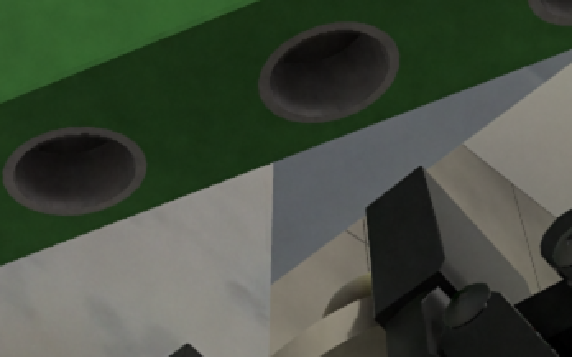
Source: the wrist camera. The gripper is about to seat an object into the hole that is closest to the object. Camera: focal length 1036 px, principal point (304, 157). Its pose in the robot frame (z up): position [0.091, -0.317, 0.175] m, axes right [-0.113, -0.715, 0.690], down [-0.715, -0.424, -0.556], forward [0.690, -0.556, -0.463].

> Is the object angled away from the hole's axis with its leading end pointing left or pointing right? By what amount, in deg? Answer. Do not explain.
left, 8°
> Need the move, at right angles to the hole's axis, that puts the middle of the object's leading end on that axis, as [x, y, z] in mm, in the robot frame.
[-0.7, 4.3, 7.3]
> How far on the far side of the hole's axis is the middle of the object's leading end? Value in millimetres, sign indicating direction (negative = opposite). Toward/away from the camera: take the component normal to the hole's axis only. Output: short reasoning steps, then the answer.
Leading end at (363, 289), hole at (329, 75)
Gap along the axis ≈ 25.3 mm
Pushed straight in, it lands at (312, 121)
Its miss has a component of 38.8 px away from the camera
Scale that way ≈ 5.11 px/mm
Offset = 38.8 / 5.11 = 7.6 mm
Answer: 7.6
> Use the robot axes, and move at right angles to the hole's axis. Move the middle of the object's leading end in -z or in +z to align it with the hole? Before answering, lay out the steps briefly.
Move right ≈ 3.8 mm, along [0.08, -0.54, 0.84]
Move away from the camera ≈ -7.6 mm, along [0.13, -0.83, -0.54]
z: 3.8 × 0.84 + -7.6 × -0.54 = 7.3 mm
Answer: +z
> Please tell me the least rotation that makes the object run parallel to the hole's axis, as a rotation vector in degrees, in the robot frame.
[1, -7, -5]
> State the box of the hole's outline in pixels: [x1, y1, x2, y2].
[268, 30, 389, 116]
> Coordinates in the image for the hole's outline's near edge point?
(317, 34)
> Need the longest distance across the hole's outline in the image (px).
124 px
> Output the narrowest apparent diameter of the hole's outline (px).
81 px
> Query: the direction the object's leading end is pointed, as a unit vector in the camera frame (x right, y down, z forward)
[-0.36, -0.72, 0.59]
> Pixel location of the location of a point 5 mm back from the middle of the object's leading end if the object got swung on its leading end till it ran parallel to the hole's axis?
(375, 328)
